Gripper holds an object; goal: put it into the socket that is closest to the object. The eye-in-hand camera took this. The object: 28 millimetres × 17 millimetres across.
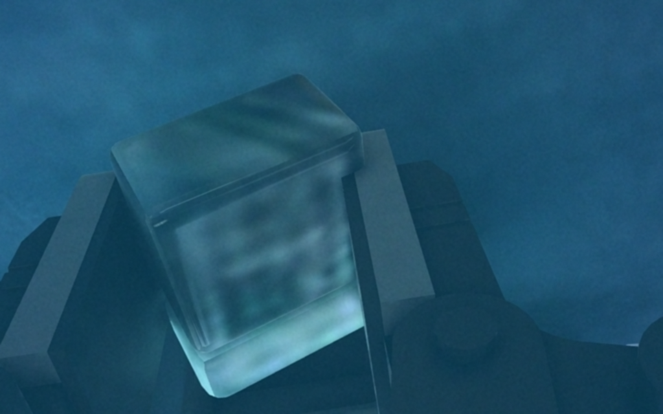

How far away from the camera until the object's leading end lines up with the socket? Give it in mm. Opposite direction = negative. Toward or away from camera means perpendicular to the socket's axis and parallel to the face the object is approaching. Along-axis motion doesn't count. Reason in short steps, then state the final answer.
Leading end at (279, 325), socket at (288, 367)
Gap along the axis ≈ 15.8 mm
Pushed straight in, it lands at (295, 400)
Its miss has a component of 33.9 px towards the camera
Scale that way ≈ 4.32 px/mm
Offset = 33.9 / 4.32 = 7.8 mm
=> 7.8
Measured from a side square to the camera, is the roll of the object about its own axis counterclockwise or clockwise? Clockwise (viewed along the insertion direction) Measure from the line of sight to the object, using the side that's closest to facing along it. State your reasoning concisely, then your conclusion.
Across its leading end, its midline runs from (195, 367) to (357, 286)
Square to the camera, that would run from (189, 349) to (366, 303)
So it's rolled about 15° counterclockwise
=> counterclockwise
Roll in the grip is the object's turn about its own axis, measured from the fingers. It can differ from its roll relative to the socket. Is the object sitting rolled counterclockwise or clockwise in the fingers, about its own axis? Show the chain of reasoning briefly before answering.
Across its leading end, its midline runs from (195, 367) to (357, 286)
Square in the fingers, that would run from (189, 337) to (369, 313)
So it's rolled about 24° counterclockwise
=> counterclockwise
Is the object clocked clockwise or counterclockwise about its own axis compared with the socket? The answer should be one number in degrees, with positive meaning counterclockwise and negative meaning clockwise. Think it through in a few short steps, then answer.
Across its leading end, its midline runs from (195, 367) to (357, 286)
Matched to the socket, that would run from (189, 339) to (369, 312)
So it's rolled about 23° counterclockwise
=> 23
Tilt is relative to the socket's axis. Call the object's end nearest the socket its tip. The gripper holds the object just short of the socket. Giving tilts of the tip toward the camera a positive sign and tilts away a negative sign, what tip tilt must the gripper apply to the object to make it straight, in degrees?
+12°
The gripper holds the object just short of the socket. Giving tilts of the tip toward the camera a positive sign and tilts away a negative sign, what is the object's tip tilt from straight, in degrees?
-12°
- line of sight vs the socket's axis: 47 degrees
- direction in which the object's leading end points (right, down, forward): [0.10, 0.72, 0.68]
